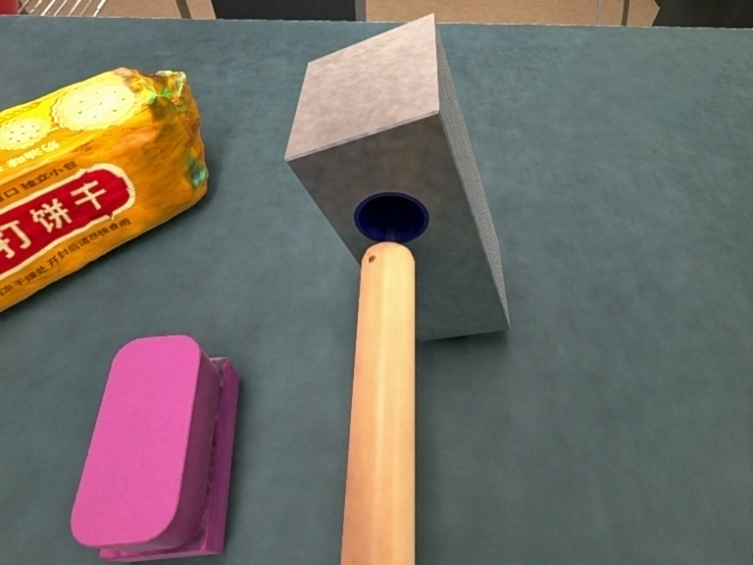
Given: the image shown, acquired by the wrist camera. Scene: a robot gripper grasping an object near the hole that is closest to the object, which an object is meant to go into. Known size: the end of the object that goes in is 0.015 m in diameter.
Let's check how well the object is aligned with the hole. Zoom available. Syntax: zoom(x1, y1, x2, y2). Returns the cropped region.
zoom(230, 170, 500, 440)
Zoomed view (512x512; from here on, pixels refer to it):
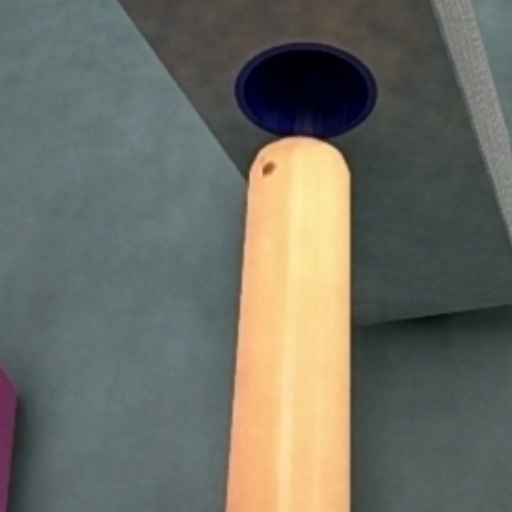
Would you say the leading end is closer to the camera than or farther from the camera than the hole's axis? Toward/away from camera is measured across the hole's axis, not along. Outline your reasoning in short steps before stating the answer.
Leading end at [300, 149], hole at [305, 94]
Gap along the axis ≈ 6.4 mm
Pushed straight in, it lands at [302, 117]
Its miss has a component of 23.2 px farther from the camera
Scale that way ≈ 4.38 px/mm
Offset = 23.2 / 4.38 = 5.3 mm
So: farther
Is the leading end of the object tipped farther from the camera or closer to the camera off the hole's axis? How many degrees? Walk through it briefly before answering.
If it were straight, the object would be seen about 51° from end-on
It's seen about 56° from end-on
Its rear end leans 56 - 51 = 5° farther from the camera, so its leading end points closer to the camera
So: 5° closer
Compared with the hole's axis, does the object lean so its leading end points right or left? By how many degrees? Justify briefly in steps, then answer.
Leading end at [300, 149]
50 mm back along its center line: [288, 487]
If it were straight, that would be at [286, 476]
The difference has a component of 2.0 px right
At about 8.3 px/mm, that's 2.0 / 8.3 = 0.2 mm
Its rear end leans asin(0.2 / 50) = 0° that way
So: 0°
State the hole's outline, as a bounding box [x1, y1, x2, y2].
[243, 49, 368, 135]
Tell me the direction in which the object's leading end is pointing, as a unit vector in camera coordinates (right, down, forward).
[0.04, -0.87, 0.49]
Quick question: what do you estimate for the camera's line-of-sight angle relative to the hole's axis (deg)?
47
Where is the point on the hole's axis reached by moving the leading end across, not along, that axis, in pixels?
[304, 126]
